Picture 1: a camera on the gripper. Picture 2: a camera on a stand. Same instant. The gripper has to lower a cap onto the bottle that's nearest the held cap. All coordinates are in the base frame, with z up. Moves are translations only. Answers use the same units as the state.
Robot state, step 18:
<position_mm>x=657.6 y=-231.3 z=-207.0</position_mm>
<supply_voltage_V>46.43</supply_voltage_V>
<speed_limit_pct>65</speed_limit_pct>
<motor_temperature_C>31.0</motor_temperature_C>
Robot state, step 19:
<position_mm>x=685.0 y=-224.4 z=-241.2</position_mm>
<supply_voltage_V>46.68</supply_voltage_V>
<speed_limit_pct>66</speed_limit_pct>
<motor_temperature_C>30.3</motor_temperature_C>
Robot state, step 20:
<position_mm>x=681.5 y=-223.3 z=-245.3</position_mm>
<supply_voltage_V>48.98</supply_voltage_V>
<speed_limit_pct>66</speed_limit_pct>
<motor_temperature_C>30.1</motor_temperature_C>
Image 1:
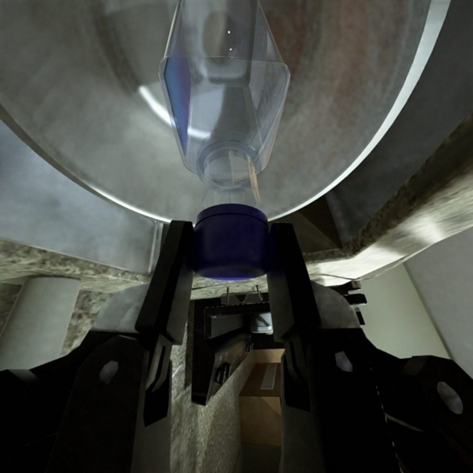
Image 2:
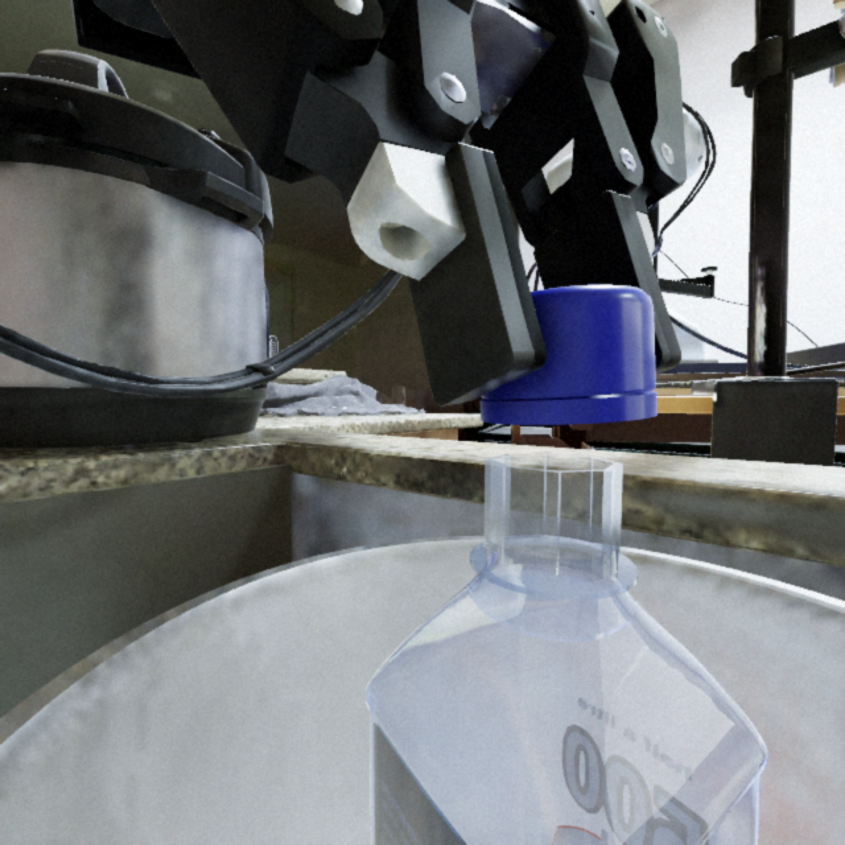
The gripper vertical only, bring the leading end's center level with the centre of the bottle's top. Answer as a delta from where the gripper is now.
x=0.0 y=0.0 z=-8.9
